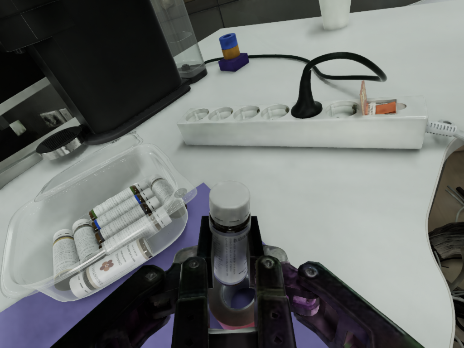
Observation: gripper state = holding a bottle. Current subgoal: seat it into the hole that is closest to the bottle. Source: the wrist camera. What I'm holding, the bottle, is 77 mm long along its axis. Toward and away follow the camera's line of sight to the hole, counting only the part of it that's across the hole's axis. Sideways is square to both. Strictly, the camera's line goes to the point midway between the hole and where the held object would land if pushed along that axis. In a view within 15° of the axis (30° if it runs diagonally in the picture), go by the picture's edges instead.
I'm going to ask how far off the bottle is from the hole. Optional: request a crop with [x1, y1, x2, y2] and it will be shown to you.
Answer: [110, 178, 280, 348]
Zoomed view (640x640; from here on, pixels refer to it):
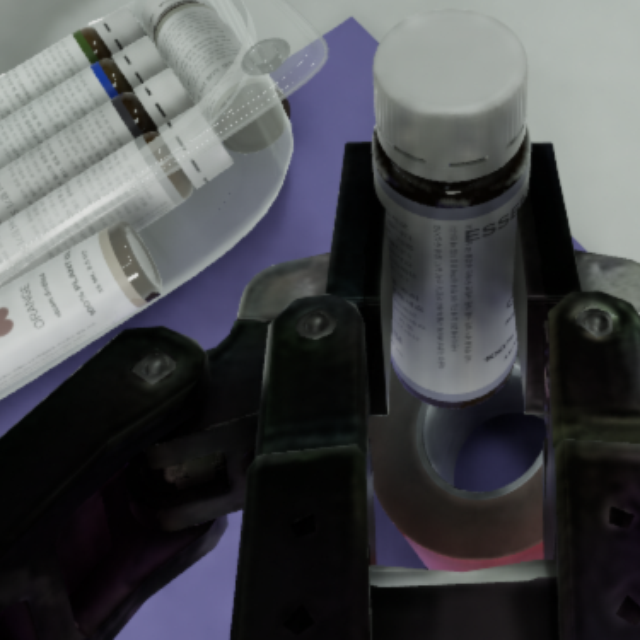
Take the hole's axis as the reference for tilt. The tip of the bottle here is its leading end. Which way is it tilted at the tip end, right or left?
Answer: left
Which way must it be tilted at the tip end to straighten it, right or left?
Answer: right
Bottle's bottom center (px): (453, 351)
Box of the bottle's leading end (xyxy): [391, 296, 516, 412]
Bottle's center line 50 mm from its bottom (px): (451, 181)
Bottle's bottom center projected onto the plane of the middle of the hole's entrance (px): (489, 419)
